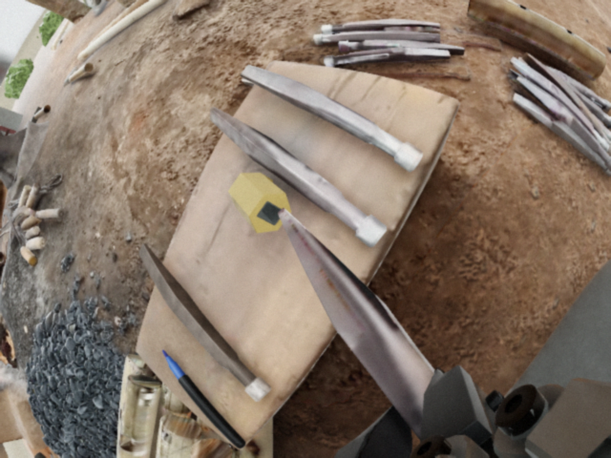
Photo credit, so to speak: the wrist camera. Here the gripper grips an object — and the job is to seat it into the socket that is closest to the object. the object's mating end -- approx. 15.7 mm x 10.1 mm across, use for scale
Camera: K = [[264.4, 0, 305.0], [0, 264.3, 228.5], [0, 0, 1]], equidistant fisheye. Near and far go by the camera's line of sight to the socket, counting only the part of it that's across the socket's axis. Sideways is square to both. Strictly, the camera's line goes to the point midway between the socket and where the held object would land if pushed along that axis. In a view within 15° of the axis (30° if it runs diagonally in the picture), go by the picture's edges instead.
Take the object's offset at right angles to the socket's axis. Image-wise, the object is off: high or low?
High
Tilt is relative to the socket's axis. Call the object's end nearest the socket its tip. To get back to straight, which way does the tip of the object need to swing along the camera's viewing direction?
Toward the camera
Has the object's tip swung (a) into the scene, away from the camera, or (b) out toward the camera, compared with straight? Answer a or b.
a
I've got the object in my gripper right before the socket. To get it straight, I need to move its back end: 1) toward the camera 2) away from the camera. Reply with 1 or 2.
2
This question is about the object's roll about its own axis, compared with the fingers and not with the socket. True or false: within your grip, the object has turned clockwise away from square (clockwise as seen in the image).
True
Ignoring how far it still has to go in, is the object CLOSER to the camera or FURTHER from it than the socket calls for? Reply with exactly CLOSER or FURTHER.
CLOSER
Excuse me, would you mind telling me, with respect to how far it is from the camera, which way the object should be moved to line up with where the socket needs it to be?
Farther from the camera
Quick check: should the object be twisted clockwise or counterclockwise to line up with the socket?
counterclockwise
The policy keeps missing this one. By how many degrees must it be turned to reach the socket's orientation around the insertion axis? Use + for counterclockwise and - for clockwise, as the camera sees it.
9°
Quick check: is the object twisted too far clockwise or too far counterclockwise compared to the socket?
clockwise
